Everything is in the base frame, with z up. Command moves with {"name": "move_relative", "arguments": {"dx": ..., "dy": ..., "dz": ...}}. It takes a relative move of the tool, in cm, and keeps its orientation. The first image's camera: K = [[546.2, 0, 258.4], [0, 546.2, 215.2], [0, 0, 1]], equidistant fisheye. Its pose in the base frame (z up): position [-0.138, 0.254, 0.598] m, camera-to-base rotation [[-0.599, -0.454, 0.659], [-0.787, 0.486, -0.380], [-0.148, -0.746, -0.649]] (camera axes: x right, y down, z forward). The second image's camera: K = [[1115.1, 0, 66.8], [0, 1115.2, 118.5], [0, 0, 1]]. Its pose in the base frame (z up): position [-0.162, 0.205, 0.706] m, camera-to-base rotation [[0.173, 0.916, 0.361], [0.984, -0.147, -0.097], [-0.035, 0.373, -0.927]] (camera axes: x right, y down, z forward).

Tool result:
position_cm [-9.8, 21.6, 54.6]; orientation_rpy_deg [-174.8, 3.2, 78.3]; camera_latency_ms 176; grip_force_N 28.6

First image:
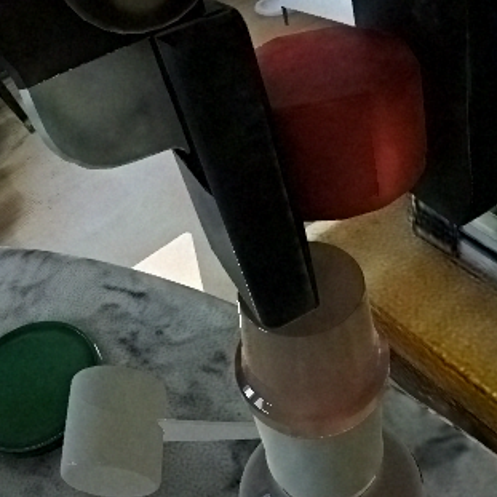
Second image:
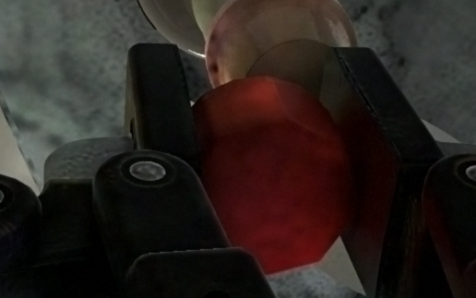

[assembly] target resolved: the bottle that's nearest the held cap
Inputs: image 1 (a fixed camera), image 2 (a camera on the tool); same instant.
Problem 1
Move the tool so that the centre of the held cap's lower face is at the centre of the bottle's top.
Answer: {"name": "move_relative", "arguments": {"dx": -0.2, "dy": 0.9, "dz": -1.5}}
